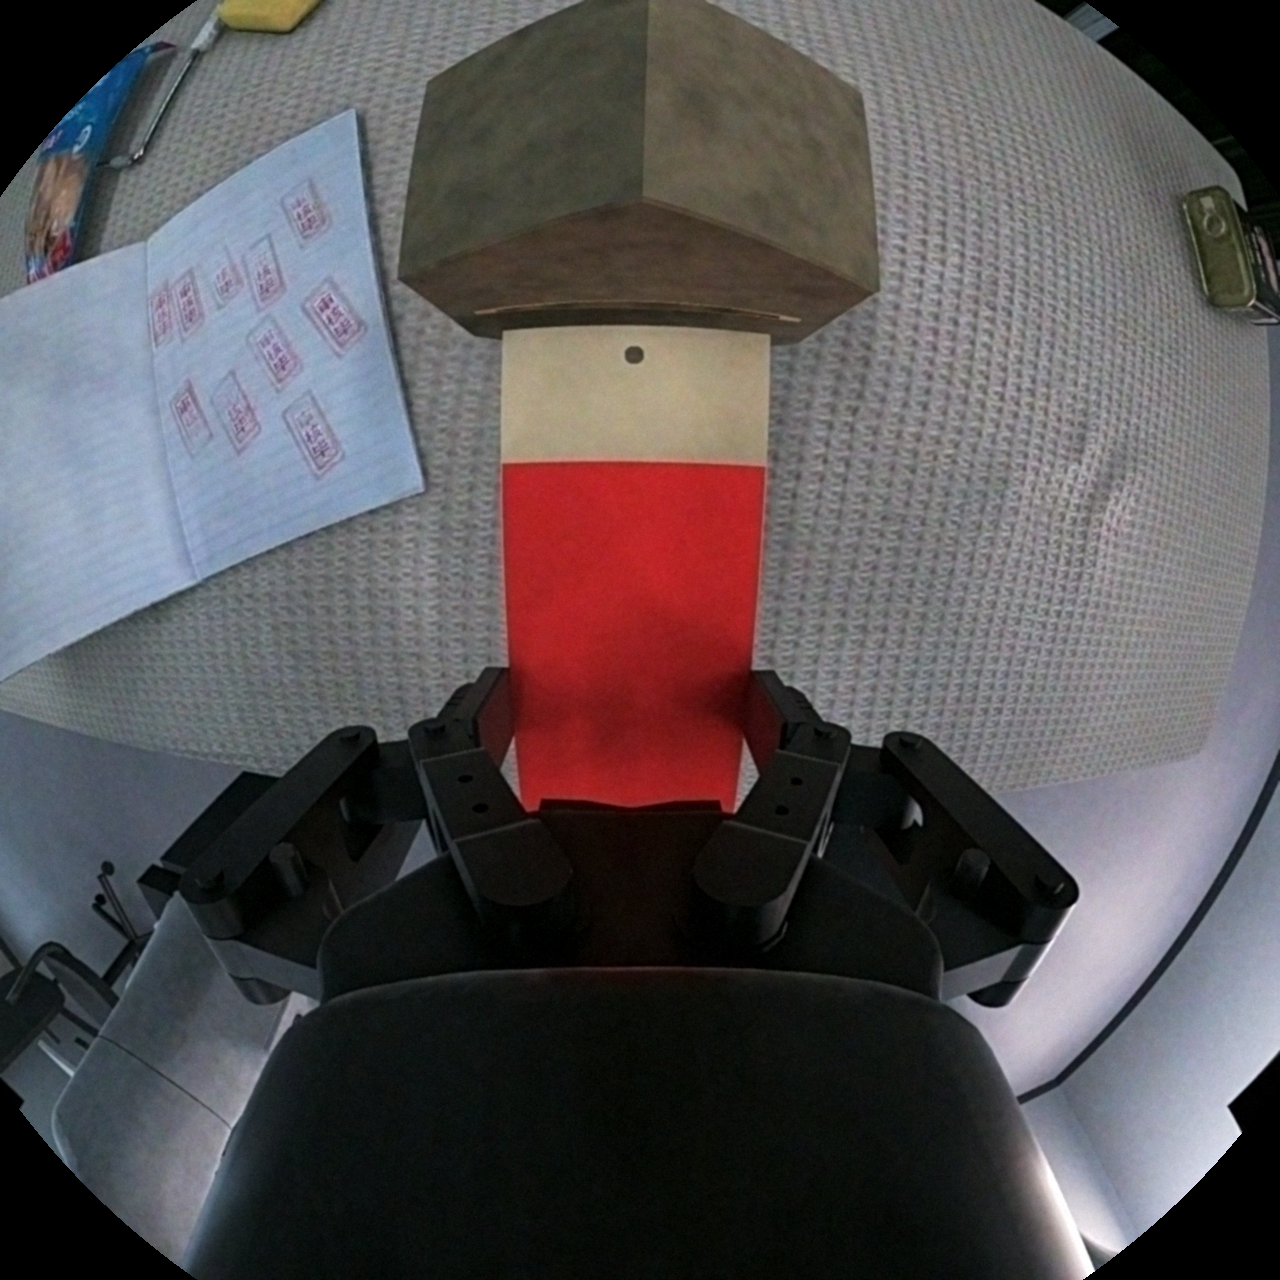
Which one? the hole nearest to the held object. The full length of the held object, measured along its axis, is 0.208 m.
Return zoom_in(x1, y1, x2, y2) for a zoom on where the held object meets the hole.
zoom_in(180, 100, 940, 860)
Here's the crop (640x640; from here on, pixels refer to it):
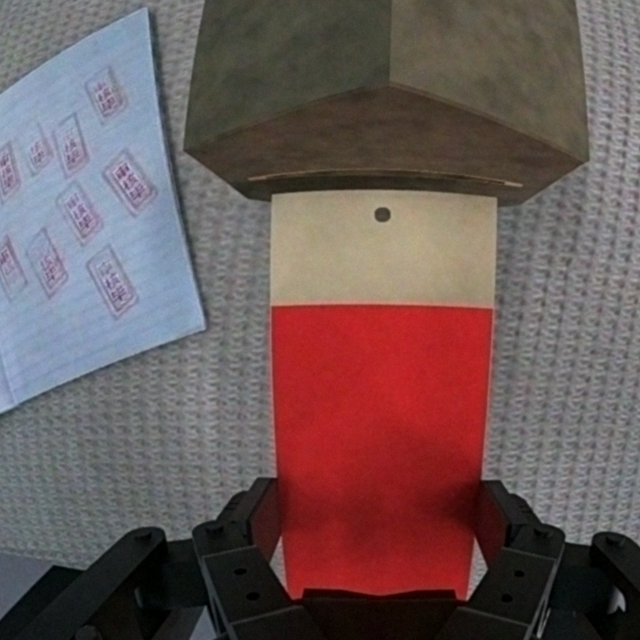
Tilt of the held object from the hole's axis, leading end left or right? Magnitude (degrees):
0°
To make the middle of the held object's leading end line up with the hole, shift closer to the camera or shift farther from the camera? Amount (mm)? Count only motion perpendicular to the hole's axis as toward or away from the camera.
1.6 mm closer
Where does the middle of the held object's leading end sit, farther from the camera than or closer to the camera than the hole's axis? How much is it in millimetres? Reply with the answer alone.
1.6 mm farther
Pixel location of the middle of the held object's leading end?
(384, 189)
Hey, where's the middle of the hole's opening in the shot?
(385, 172)
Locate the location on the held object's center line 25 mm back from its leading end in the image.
(382, 267)
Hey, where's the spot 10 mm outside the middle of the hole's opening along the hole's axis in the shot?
(384, 202)
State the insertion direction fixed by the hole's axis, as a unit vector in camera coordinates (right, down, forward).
[0.02, -0.95, -0.32]
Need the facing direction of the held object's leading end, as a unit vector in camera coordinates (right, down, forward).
[0.02, -0.95, -0.32]
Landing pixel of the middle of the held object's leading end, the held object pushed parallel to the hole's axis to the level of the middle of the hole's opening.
(385, 173)
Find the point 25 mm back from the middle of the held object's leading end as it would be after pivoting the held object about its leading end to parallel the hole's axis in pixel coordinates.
(382, 267)
